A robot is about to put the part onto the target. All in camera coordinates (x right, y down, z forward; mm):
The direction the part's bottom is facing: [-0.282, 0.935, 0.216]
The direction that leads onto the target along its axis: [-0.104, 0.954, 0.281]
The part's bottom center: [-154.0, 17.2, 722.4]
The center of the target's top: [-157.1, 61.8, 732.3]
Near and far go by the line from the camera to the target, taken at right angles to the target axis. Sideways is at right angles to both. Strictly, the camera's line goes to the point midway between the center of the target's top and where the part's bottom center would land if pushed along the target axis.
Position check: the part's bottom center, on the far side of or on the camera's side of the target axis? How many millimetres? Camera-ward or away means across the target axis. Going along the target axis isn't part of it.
far side, 3.4 mm

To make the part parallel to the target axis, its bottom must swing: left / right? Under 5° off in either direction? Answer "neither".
right

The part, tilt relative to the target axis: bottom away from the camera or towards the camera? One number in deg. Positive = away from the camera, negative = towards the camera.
-1

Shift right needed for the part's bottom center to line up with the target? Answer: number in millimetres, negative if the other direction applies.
1.1
